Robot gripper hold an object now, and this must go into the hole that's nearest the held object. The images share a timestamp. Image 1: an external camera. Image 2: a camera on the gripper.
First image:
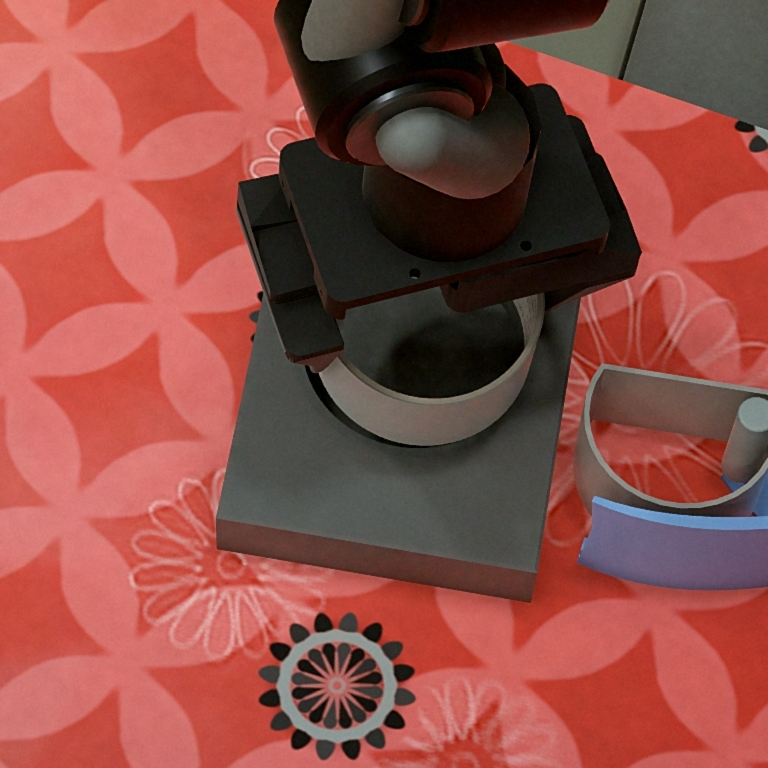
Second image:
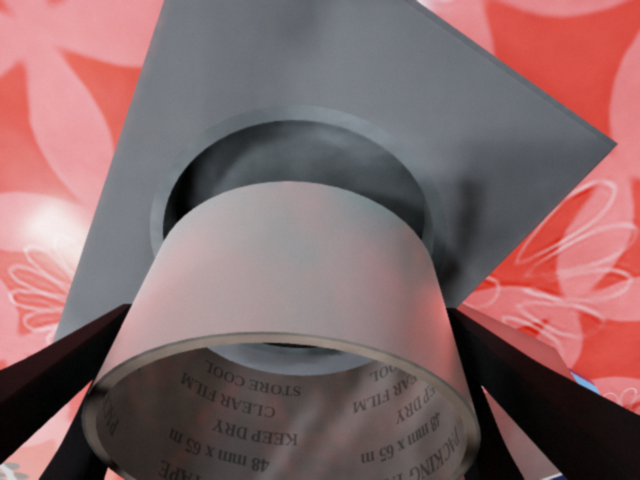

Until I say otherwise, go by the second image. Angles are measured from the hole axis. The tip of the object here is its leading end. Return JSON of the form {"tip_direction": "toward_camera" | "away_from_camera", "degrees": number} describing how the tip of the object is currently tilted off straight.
{"tip_direction": "toward_camera", "degrees": 6.6}
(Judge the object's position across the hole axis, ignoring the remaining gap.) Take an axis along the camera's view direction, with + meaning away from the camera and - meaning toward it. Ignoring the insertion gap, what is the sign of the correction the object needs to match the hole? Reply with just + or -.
-
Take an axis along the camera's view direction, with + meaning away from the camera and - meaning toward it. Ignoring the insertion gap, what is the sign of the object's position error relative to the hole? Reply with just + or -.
+
